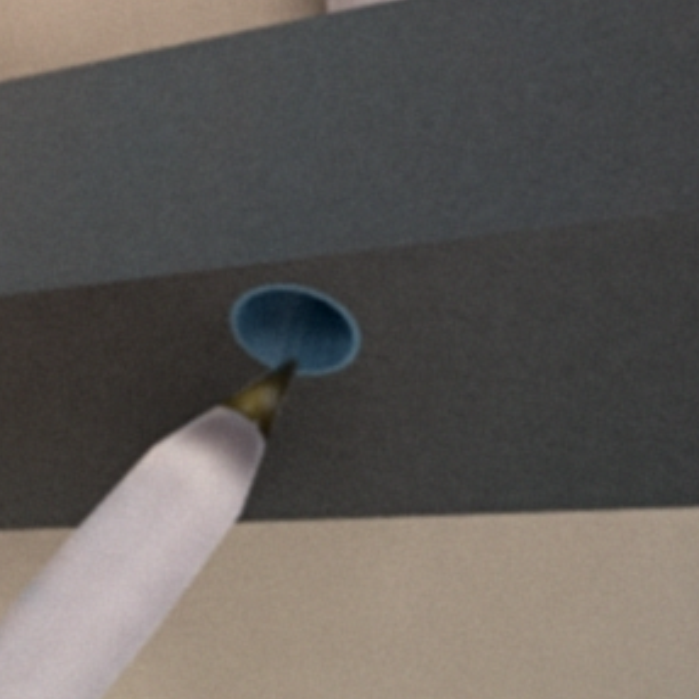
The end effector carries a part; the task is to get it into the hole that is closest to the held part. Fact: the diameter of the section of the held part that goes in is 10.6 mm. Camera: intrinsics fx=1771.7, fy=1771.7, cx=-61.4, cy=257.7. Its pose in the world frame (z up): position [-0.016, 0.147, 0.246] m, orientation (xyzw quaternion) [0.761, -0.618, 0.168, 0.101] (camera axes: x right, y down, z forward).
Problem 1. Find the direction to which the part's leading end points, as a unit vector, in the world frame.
[0.78, -0.60, -0.15]
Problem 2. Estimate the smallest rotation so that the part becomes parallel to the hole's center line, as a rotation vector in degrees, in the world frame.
[11, 12, 10]
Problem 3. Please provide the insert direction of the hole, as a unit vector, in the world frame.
[0.82, -0.40, -0.42]
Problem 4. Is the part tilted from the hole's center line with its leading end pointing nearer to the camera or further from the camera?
Nearer
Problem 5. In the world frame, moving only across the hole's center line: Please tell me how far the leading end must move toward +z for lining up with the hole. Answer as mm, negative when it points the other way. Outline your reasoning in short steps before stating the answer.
Move to the right ≈ -0.8 mm, along [-0.14, -0.84, 0.53]
Move further from the camera ≈ 4.3 mm, along [-0.56, -0.37, -0.74]
z: -0.8 × 0.53 + 4.3 × -0.74 = -3.6 mm
So: -3.6
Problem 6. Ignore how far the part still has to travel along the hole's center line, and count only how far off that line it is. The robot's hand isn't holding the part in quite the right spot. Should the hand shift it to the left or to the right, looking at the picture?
It should shift it to the left.
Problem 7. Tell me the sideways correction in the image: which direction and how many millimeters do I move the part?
Left, 0.8 mm
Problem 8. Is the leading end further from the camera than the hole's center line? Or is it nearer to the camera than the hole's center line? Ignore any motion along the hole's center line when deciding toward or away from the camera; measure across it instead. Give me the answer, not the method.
Nearer
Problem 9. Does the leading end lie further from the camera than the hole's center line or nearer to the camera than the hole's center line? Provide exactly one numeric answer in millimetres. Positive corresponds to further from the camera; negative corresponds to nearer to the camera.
-4.3
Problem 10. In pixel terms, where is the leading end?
(293, 361)
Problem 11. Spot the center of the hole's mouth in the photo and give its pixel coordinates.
(294, 330)
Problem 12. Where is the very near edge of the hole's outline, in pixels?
(306, 291)
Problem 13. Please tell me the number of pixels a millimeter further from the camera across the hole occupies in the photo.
6.7
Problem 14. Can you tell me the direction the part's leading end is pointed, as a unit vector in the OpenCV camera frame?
[0.63, -0.63, 0.46]
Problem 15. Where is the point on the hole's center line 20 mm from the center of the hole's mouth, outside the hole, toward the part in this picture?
(245, 485)
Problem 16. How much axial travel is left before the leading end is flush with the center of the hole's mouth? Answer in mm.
7.5 mm
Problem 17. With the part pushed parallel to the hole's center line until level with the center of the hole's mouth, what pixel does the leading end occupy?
(311, 305)
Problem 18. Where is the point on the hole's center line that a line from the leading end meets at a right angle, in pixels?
(276, 386)
